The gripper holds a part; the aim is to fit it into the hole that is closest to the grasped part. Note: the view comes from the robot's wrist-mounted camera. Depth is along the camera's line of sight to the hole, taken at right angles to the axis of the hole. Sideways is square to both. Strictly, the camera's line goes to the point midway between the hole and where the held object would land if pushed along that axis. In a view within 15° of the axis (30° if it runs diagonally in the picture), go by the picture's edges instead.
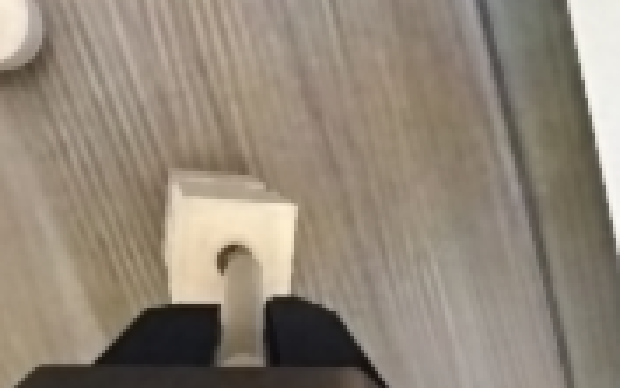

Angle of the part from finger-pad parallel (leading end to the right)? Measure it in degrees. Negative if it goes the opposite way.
0
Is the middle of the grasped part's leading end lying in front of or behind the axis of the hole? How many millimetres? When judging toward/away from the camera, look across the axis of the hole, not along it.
in front, 0.2 mm
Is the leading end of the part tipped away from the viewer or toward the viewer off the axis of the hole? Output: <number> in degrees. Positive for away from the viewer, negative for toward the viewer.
-2
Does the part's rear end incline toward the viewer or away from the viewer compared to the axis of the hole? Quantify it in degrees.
away, 2 degrees
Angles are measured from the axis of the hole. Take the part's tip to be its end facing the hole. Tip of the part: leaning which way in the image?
Right
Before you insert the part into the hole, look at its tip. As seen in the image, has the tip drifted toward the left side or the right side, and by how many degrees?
The right side, 12 degrees
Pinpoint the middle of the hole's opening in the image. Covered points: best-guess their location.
(235, 262)
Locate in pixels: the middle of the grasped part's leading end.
(244, 271)
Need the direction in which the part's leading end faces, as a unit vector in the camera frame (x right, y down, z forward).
[-0.03, -0.29, 0.96]
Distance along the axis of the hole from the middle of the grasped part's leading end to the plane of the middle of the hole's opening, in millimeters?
Hard to tell from this far: about 0 to 16 mm. A closer look would settle it.
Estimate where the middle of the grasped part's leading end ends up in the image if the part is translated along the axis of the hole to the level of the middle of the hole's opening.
(237, 260)
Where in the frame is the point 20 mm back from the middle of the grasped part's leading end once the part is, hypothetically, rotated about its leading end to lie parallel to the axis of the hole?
(259, 295)
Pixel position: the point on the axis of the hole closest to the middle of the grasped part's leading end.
(242, 273)
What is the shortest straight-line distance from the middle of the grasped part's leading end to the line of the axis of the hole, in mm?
0.7 mm
